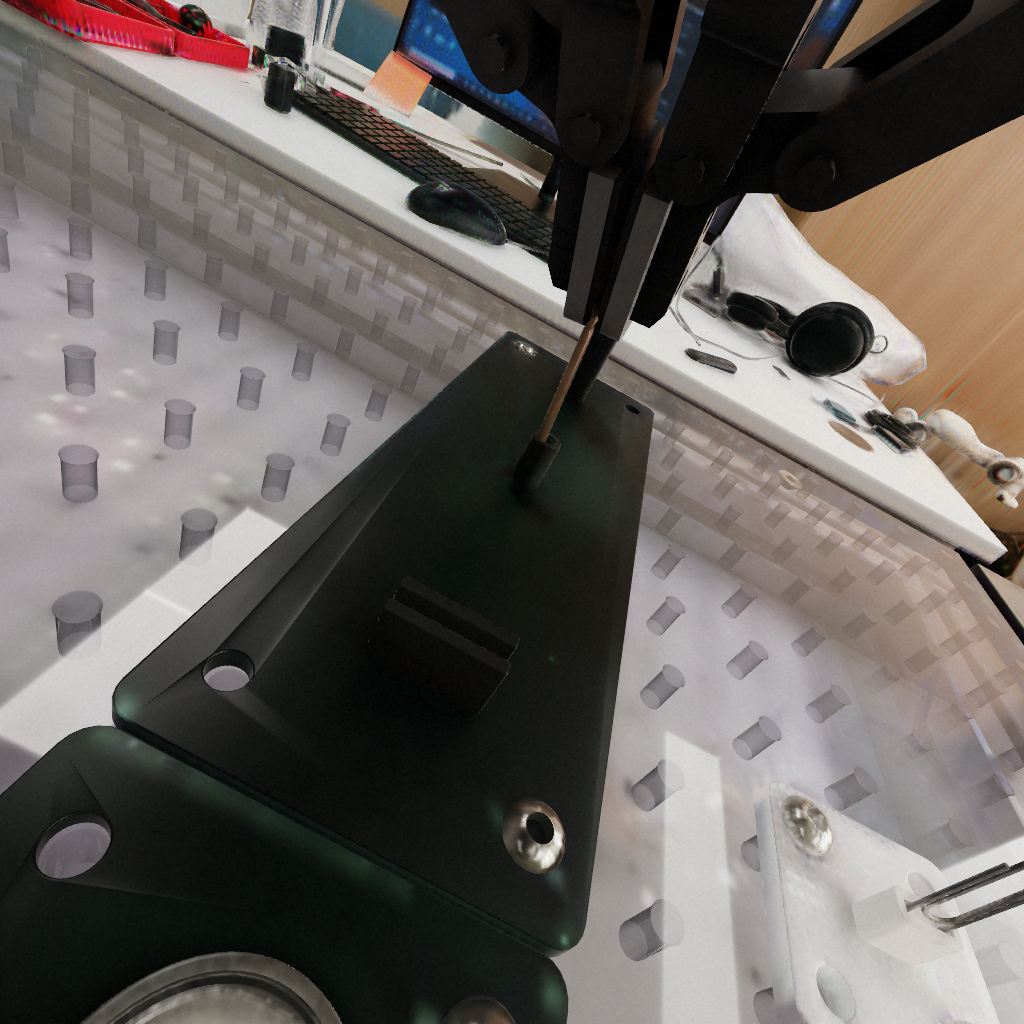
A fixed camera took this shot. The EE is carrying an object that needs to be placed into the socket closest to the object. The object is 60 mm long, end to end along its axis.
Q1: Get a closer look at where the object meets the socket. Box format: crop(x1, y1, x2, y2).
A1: crop(450, 320, 600, 470)
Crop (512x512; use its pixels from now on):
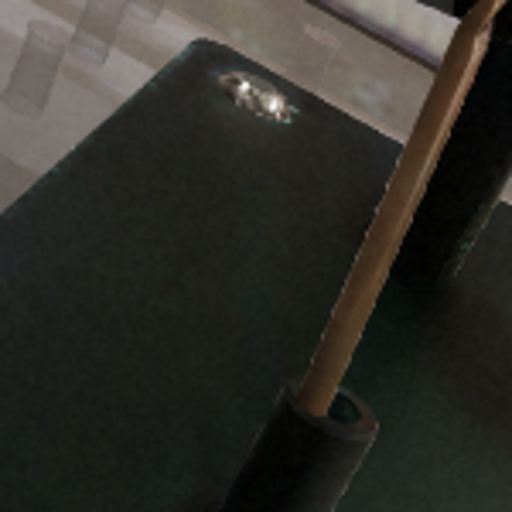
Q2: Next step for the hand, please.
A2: Tilt the object's top 5.2 deg right and 13.6 deg toward the camera, pivoting on its lower end. Move the object 1.4 mm right and 6.2 mm away from the camera. Then push it straight in.
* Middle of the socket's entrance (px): [333, 404]
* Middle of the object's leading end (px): [309, 409]
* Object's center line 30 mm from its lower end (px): [485, 5]
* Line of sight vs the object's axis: 77.2 deg
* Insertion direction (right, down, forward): [-0.41, 0.72, 0.56]
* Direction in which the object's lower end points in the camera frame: [-0.38, 0.86, 0.35]
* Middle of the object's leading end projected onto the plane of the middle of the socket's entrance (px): [299, 428]
